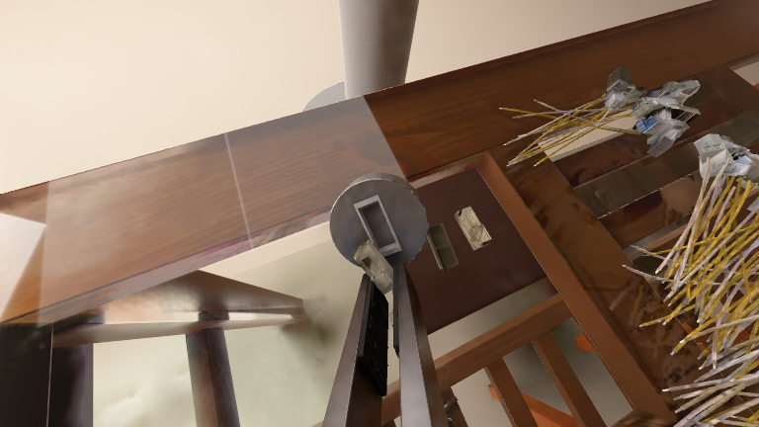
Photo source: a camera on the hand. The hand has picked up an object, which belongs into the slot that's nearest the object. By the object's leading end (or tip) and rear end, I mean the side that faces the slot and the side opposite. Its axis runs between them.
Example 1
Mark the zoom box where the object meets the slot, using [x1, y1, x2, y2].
[270, 170, 460, 360]
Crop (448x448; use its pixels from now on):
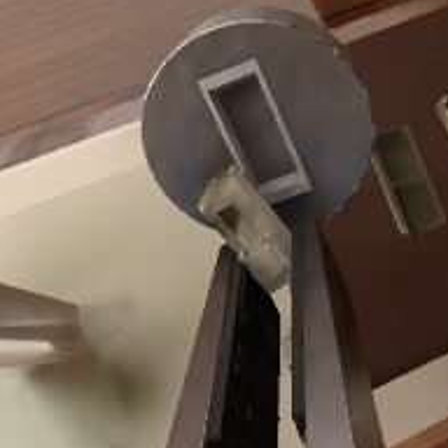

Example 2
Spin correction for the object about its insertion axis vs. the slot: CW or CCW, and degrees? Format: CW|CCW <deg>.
CW 15.6

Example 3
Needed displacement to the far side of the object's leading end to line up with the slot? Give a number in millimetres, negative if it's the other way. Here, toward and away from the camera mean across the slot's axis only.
-18.5

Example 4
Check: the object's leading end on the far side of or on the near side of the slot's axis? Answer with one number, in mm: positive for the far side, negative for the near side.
18.5

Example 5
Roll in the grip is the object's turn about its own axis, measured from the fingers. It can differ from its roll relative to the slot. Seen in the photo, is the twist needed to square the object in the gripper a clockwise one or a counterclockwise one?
It's a clockwise twist.

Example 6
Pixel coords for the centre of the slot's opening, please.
[256, 136]

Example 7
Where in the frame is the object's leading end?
[254, 221]

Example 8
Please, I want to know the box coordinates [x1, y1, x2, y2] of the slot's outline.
[207, 71, 303, 197]

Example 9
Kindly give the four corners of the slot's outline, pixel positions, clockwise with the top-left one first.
[207, 90], [255, 71], [303, 180], [257, 197]

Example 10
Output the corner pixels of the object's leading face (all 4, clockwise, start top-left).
[198, 188], [234, 162], [309, 253], [273, 277]

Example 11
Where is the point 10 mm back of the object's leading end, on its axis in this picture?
[249, 241]

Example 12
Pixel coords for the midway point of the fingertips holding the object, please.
[285, 272]

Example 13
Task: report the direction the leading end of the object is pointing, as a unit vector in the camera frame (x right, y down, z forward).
[0.09, -0.23, 0.97]

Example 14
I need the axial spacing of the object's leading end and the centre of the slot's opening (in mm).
6.5

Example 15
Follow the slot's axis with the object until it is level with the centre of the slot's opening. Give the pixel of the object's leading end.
[256, 207]

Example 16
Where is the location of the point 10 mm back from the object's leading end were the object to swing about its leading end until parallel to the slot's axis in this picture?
[251, 244]

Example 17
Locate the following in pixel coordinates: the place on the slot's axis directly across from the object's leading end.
[254, 147]

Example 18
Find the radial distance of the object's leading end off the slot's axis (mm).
18.6
